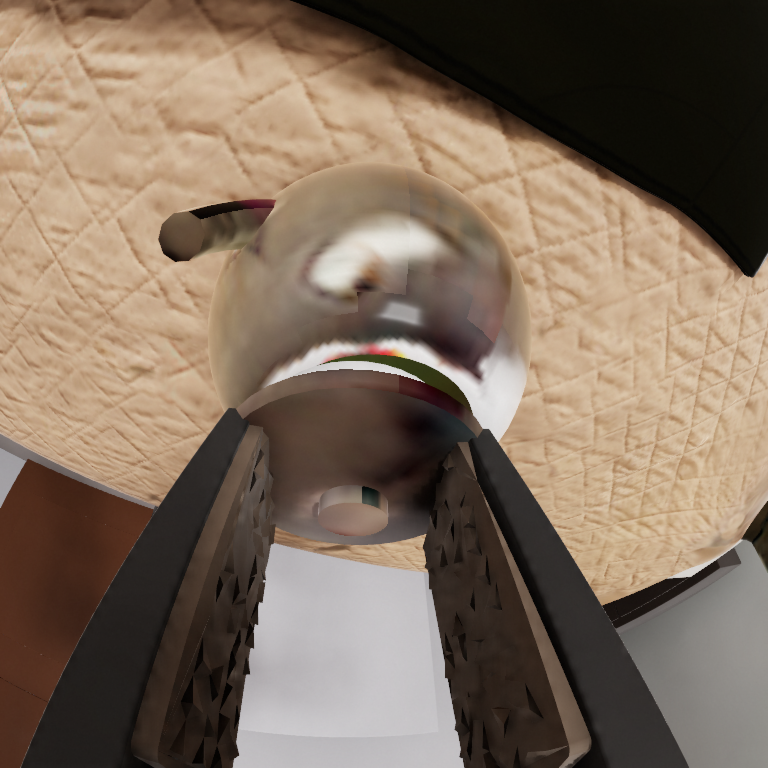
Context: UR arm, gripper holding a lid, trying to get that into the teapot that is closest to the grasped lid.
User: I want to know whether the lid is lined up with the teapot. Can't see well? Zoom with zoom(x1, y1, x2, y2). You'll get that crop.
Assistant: zoom(140, 220, 520, 600)
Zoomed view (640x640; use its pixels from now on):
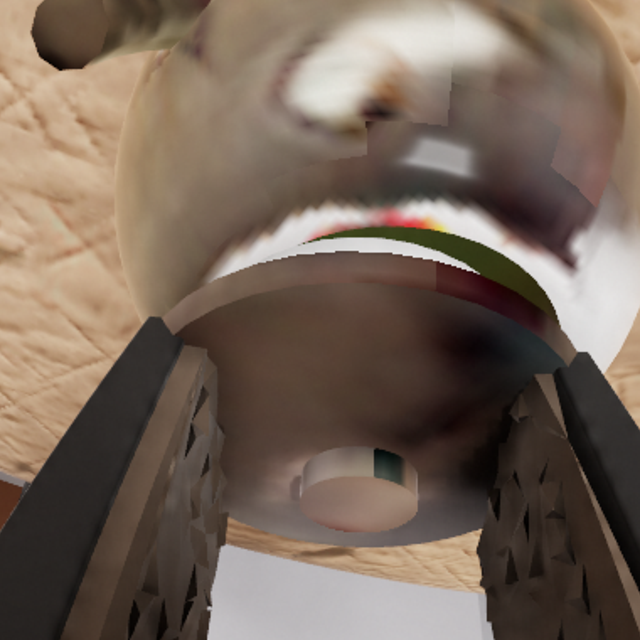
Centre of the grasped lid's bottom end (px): [363, 366]
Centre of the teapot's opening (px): [390, 369]
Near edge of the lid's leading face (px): [360, 237]
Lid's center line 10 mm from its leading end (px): [360, 441]
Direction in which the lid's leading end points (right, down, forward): [-0.02, -0.65, 0.76]
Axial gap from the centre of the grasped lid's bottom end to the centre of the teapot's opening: 1.6 mm
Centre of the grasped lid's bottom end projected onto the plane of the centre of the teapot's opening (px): [363, 355]
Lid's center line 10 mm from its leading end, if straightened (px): [362, 440]
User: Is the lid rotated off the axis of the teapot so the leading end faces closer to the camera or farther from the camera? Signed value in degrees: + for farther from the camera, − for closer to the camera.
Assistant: -1
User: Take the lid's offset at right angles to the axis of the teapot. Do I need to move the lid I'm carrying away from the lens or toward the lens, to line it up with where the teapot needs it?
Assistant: I need to move it away from the lens.
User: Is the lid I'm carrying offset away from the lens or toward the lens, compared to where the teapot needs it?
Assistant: It's offset toward the lens.
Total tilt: 1 degree
